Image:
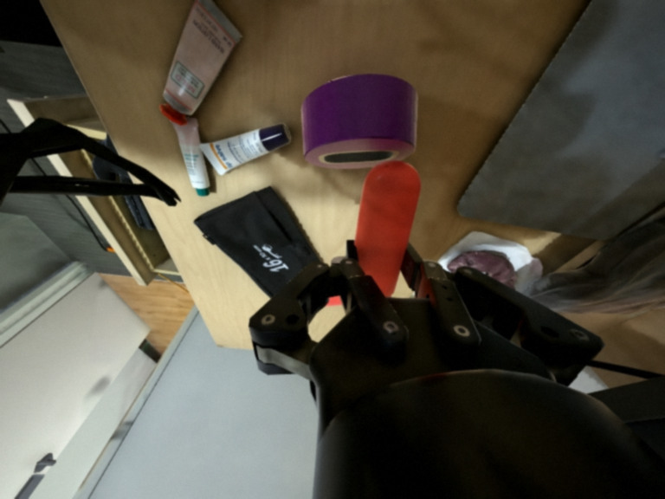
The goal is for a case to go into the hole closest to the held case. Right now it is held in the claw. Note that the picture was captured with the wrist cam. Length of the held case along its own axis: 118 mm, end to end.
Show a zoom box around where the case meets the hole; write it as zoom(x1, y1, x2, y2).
zoom(250, 100, 520, 370)
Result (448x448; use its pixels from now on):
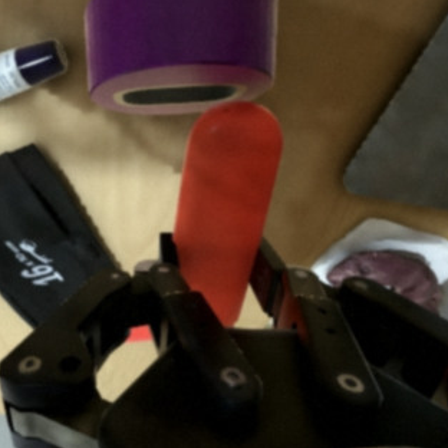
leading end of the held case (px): (242, 103)
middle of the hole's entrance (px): (178, 95)
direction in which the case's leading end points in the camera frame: [0.01, -0.79, -0.61]
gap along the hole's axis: 4.3 mm
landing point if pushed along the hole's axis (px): (242, 90)
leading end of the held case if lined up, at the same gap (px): (178, 108)
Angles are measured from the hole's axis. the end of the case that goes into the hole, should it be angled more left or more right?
left
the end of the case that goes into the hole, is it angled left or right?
right
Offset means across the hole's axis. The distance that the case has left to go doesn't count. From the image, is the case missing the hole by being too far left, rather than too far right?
No
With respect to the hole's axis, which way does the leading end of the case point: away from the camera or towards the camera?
towards
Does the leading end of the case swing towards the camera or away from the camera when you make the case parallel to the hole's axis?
away
